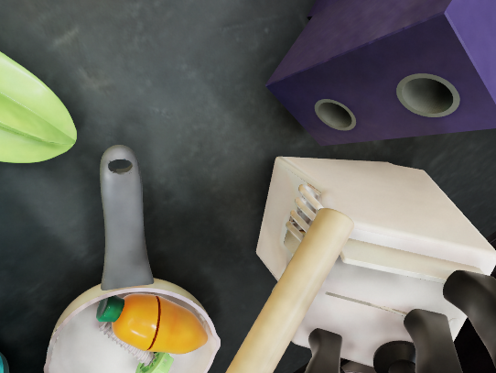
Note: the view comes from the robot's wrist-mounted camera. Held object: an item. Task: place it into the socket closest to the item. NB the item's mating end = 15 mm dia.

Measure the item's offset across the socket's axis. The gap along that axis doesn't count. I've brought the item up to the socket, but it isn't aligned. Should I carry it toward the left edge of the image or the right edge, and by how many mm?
The right edge, 3.6 mm
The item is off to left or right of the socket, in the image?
Left
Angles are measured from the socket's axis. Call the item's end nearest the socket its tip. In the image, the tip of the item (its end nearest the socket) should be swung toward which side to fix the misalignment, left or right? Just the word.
right
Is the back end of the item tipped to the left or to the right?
right
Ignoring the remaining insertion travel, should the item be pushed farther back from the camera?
No.
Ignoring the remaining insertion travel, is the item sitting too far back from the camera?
Yes.
